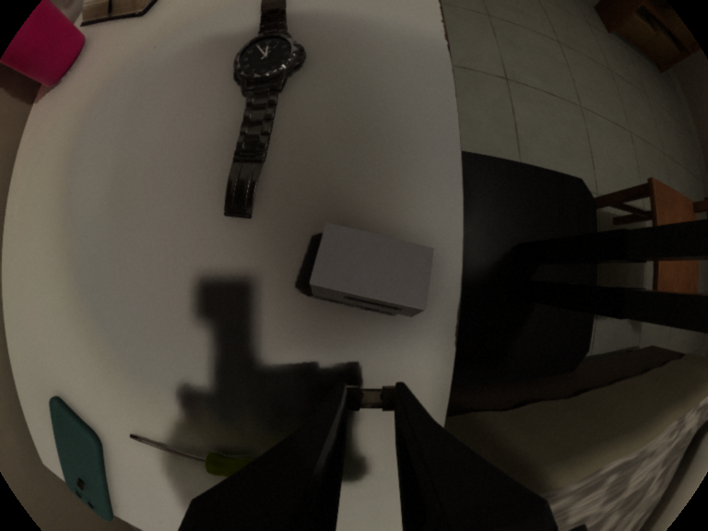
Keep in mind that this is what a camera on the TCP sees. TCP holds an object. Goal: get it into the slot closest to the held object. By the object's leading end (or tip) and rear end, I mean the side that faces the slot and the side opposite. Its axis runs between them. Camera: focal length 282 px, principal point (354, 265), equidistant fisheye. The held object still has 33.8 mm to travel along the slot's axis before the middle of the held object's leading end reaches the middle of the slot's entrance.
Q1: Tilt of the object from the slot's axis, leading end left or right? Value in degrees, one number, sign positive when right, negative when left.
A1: -11.1
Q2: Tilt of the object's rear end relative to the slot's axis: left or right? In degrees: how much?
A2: 11.1° right
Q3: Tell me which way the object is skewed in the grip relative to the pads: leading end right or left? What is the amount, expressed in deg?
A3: 0.6° right
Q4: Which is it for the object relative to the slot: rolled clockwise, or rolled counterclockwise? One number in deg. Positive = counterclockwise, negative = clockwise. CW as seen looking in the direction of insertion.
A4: 8.5
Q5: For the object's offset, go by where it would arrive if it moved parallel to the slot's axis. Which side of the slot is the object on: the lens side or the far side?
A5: the far side
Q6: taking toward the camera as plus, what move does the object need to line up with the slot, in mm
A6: +2.9 mm
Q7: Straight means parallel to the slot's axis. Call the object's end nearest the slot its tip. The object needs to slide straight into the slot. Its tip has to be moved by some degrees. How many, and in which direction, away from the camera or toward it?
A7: 9.2 degrees, toward the camera.
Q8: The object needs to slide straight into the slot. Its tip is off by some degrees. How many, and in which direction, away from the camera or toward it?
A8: 9.2 degrees, away from the camera.
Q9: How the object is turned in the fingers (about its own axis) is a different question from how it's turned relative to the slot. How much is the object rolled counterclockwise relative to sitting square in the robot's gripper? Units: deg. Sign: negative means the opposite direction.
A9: -1.0
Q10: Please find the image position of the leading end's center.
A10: (371, 386)
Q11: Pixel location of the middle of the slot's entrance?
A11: (372, 303)
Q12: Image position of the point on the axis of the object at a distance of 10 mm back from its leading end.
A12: (370, 410)
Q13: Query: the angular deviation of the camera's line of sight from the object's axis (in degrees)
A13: 85.2
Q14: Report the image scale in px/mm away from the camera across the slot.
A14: 0.5
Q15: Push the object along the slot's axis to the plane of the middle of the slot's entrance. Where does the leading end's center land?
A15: (387, 307)
